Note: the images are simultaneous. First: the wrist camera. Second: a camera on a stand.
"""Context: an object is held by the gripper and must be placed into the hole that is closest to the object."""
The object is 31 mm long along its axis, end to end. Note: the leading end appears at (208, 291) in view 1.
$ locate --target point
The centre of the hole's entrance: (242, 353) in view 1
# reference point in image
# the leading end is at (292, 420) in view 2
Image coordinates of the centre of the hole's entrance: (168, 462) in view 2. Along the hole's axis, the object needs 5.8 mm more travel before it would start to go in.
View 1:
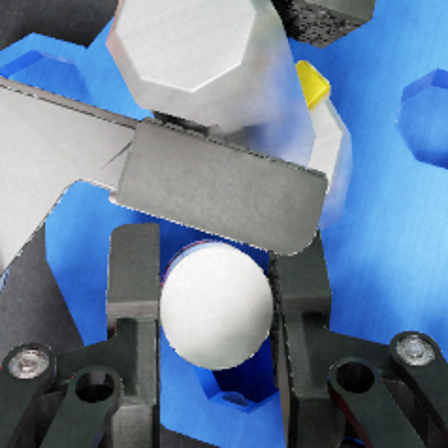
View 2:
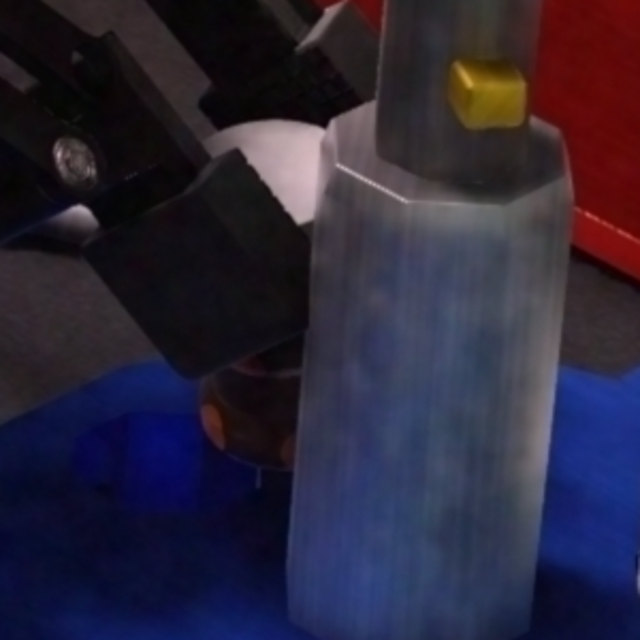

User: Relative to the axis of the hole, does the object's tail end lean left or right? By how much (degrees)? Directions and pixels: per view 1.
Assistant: Right, 10.2°

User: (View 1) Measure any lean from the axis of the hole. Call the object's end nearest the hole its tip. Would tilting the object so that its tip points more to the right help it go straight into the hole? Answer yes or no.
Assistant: yes

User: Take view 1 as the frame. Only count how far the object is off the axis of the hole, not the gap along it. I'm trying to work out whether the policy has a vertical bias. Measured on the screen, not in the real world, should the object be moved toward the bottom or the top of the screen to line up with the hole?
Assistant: Bottom

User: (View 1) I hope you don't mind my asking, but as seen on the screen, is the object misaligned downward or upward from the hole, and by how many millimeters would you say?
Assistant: Upward, 10.8 mm

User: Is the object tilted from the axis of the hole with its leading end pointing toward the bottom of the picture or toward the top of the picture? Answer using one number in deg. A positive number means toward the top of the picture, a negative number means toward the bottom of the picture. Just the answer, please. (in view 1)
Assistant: 4.2

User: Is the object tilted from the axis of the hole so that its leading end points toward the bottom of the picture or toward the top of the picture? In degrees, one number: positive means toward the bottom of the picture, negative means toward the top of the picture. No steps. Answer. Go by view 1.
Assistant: -4.2
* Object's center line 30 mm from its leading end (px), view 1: (216, 306)
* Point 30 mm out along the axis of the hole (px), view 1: (222, 364)
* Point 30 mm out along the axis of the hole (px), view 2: (185, 204)
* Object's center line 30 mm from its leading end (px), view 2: (267, 181)
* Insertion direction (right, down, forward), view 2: [-0.08, 0.83, 0.55]
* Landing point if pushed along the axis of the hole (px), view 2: (288, 469)
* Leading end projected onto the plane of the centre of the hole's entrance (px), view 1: (212, 290)

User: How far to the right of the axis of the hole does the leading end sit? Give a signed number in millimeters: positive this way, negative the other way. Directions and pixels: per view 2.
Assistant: 12.2

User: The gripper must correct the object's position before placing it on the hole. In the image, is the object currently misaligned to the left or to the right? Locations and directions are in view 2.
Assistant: To the right
